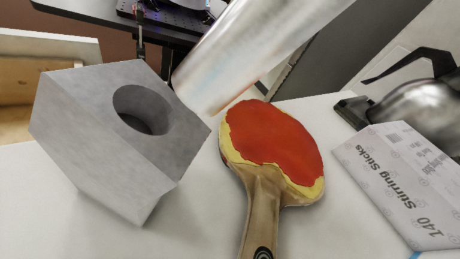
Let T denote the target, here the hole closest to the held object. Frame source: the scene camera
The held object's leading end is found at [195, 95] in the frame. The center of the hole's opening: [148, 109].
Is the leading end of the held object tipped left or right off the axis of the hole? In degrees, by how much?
1 degree left
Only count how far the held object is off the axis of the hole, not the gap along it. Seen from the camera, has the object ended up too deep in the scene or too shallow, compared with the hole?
Too deep
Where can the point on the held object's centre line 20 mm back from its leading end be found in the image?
[226, 64]
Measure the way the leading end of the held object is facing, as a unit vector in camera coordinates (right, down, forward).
[-0.72, 0.51, 0.46]
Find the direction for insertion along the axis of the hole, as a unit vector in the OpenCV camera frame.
[-0.72, 0.52, 0.47]
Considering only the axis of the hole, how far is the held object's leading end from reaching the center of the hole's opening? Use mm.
19.5 mm
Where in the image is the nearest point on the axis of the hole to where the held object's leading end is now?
[171, 81]
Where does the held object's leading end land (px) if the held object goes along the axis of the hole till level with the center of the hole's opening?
[172, 118]
